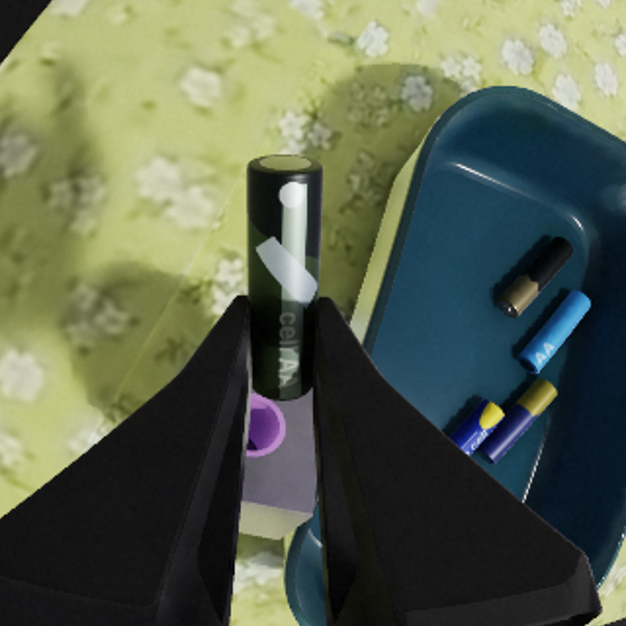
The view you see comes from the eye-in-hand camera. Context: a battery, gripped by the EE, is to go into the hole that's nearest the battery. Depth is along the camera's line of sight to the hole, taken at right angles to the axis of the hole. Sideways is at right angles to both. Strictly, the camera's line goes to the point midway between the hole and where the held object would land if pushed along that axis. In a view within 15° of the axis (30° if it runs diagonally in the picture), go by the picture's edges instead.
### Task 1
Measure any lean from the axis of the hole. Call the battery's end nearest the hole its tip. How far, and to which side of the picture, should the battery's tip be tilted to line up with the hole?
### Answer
21° to the left
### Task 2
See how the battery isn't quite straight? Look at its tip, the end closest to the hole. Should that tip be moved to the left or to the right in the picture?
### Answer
Left
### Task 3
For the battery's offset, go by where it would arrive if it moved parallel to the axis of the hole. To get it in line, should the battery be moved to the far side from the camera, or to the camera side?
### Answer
To the far side from the camera, 5 mm.
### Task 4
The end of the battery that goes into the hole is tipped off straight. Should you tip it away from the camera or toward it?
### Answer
away
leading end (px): x=281, y=387
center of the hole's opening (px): x=250, y=424
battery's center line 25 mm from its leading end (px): x=283, y=288
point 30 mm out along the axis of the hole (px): x=276, y=377
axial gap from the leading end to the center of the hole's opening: 36 mm
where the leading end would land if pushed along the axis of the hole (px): x=249, y=442
